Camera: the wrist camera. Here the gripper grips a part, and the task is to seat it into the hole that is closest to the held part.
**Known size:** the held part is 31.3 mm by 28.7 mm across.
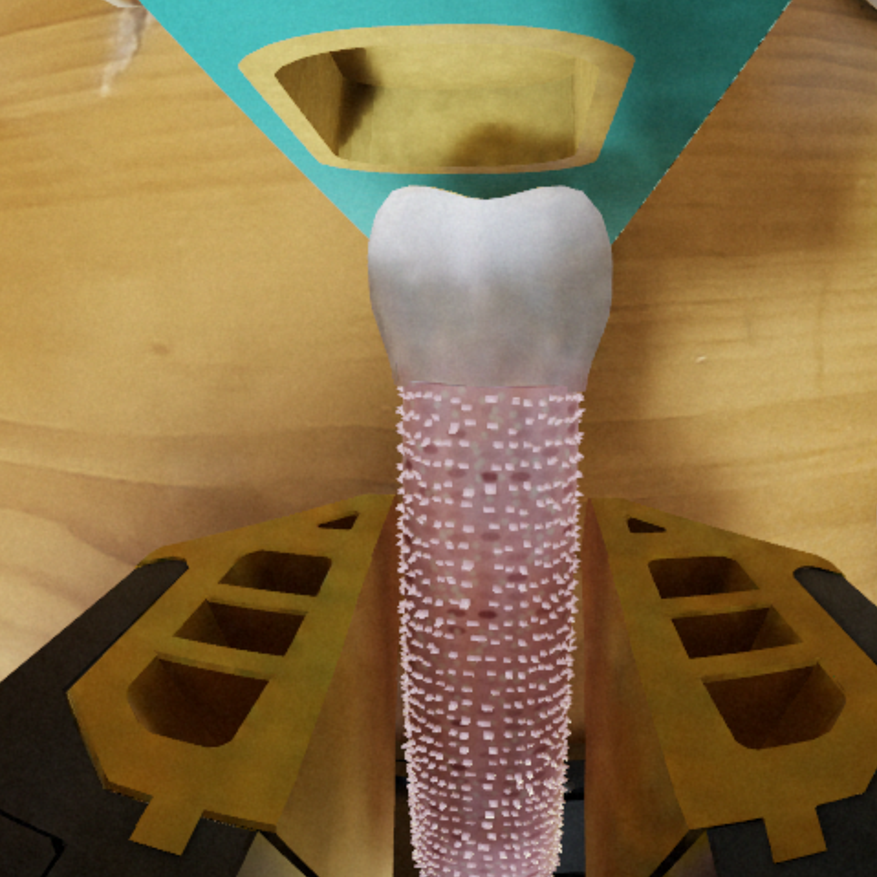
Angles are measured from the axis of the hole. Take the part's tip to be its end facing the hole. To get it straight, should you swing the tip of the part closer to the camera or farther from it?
farther
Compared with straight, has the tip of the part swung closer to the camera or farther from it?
closer
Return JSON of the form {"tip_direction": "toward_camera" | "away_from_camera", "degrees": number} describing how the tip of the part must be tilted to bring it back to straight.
{"tip_direction": "away_from_camera", "degrees": 5}
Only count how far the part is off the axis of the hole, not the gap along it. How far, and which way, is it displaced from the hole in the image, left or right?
6.9 mm right
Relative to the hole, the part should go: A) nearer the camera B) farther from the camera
A
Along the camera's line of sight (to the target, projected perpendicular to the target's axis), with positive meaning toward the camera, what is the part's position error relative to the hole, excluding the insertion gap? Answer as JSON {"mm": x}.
{"mm": -13.3}
